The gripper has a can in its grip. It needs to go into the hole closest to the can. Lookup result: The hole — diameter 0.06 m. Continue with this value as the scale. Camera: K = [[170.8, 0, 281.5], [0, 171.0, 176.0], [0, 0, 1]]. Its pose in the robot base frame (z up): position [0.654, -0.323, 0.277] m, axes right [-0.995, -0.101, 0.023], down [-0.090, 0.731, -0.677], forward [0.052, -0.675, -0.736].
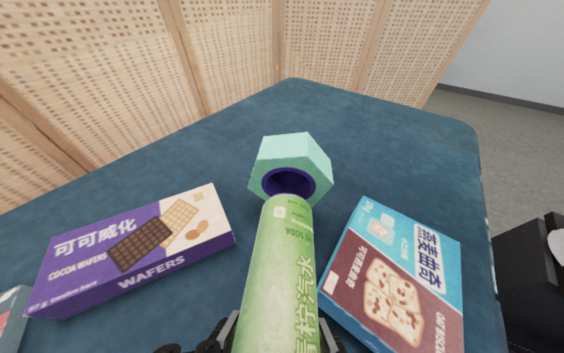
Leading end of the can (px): (287, 207)
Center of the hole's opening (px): (288, 186)
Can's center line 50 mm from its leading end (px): (283, 249)
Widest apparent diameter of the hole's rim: 45 px
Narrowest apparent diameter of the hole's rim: 29 px
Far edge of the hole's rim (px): (287, 199)
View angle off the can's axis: 51°
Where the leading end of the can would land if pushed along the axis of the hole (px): (289, 183)
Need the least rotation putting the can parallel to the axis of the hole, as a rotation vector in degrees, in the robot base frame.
[-6, 0, -1]
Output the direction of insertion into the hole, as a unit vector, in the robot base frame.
[0.00, -1.00, 0.00]
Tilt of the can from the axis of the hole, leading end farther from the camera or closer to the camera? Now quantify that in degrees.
Farther, 6°
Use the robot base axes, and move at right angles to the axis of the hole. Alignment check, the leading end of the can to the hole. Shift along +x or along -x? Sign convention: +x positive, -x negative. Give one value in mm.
1
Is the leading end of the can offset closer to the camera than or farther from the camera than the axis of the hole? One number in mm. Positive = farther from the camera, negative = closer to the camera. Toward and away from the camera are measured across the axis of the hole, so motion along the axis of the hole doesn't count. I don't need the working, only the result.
-7
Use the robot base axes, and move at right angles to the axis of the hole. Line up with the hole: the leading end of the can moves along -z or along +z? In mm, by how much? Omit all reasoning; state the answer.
-z, 7 mm
